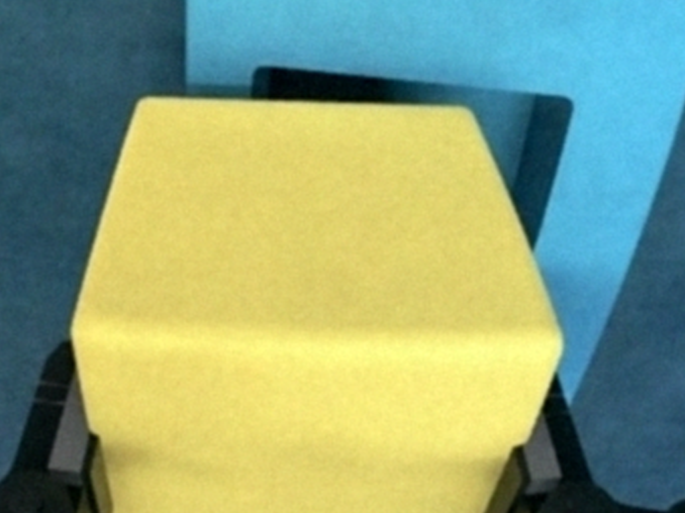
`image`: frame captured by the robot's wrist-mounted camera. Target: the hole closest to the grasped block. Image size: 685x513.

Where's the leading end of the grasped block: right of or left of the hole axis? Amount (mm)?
left, 22 mm
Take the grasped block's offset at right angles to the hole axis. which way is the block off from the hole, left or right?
left
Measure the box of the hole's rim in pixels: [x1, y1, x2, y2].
[239, 62, 576, 332]
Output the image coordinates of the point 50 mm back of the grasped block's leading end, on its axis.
(298, 400)
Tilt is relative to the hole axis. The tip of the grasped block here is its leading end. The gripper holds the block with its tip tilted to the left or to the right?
The tip is tilted to the left.
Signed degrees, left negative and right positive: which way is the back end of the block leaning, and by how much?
+7°
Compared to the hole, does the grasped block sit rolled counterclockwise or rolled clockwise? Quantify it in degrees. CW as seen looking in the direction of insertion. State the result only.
counterclockwise, 1°
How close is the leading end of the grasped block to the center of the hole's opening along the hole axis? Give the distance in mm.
9 mm
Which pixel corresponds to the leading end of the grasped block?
(297, 232)
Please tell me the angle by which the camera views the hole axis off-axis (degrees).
36°
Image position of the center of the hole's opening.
(394, 213)
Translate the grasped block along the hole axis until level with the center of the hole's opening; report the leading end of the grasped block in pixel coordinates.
(301, 208)
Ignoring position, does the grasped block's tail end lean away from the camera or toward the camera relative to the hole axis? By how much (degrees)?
0°
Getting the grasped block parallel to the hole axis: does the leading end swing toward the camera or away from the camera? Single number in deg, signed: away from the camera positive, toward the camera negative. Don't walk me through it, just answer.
0
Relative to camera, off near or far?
Far
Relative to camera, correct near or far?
Near
